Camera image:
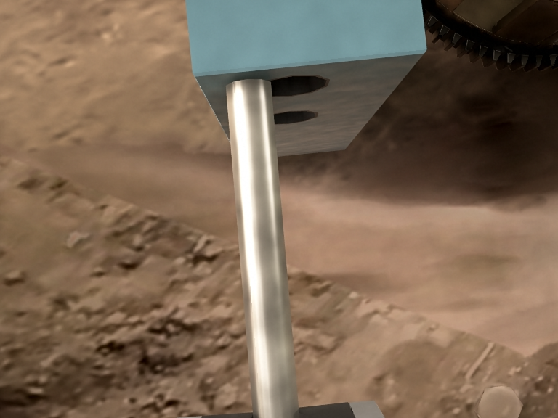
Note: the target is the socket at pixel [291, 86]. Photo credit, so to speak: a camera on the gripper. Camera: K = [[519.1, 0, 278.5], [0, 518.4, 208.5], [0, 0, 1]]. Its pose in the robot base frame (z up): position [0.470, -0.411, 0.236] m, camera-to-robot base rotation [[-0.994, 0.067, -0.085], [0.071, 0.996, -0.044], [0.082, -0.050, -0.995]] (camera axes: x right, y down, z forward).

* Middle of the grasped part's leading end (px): [248, 85]
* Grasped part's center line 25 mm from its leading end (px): [259, 215]
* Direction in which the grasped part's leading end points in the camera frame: [-0.08, -1.00, 0.04]

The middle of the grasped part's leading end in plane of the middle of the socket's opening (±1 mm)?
Yes
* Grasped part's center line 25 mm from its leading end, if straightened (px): [261, 215]
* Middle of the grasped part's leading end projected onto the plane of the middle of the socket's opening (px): [248, 82]

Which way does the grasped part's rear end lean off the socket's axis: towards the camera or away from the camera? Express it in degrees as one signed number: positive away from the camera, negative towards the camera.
0

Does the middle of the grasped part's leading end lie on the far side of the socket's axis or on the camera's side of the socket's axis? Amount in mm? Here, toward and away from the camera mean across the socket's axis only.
6 mm to the camera's side

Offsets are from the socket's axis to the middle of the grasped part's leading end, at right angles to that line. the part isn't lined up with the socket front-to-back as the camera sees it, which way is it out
forward, toward the camera

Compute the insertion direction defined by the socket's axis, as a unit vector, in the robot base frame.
[0.03, -1.00, 0.00]

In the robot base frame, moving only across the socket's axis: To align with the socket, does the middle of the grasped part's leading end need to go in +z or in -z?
-z

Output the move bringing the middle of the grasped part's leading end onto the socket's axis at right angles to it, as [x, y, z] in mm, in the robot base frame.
[-9.0, -0.3, -5.2]

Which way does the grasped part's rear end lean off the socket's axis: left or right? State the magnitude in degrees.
1° left

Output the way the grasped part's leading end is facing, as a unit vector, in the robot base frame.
[0.01, -1.00, 0.01]

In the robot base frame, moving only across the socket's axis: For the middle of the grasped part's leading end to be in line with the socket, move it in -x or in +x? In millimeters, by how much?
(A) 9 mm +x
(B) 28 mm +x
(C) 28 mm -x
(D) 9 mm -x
D
